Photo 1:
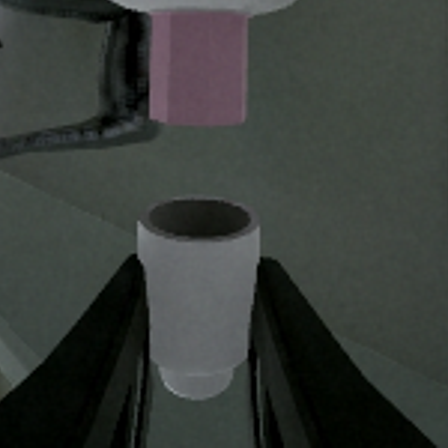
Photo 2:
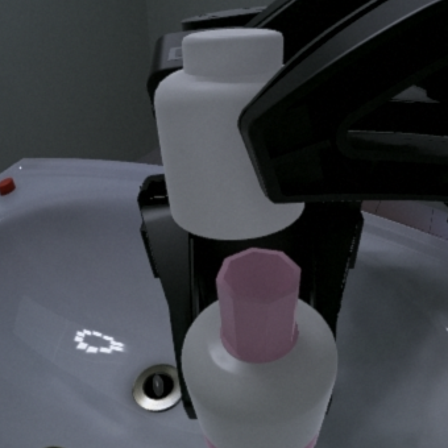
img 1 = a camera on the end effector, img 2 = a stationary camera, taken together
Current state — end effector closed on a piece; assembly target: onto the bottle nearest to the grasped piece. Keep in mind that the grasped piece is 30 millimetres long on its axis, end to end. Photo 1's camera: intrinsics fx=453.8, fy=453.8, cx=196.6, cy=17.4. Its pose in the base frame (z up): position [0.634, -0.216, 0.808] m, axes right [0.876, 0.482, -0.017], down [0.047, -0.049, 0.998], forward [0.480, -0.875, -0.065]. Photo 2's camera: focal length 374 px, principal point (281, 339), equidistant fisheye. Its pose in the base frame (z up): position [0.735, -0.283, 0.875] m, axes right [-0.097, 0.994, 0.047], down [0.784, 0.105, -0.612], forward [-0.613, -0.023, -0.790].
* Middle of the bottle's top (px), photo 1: (198, 118)
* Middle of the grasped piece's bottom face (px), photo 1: (199, 216)
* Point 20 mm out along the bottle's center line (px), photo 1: (196, 227)
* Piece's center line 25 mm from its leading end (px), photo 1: (196, 348)
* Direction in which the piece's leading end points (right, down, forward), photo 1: [0.02, -1.00, 0.05]
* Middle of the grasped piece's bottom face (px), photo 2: (237, 200)
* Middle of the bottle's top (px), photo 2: (259, 273)
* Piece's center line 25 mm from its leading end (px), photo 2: (232, 60)
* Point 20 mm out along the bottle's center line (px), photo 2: (260, 192)
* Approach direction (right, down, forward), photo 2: [-0.05, 0.61, 0.79]
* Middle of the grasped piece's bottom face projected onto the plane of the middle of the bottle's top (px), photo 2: (240, 280)
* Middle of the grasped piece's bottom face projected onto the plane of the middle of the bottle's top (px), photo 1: (201, 114)
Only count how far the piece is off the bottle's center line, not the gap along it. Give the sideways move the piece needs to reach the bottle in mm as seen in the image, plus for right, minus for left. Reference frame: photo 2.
+4.1 mm
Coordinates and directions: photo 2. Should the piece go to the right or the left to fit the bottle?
It should go to the right.
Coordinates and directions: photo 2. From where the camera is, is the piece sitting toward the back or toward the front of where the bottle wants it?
front
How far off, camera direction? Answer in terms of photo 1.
4.6 mm too far from the camera.
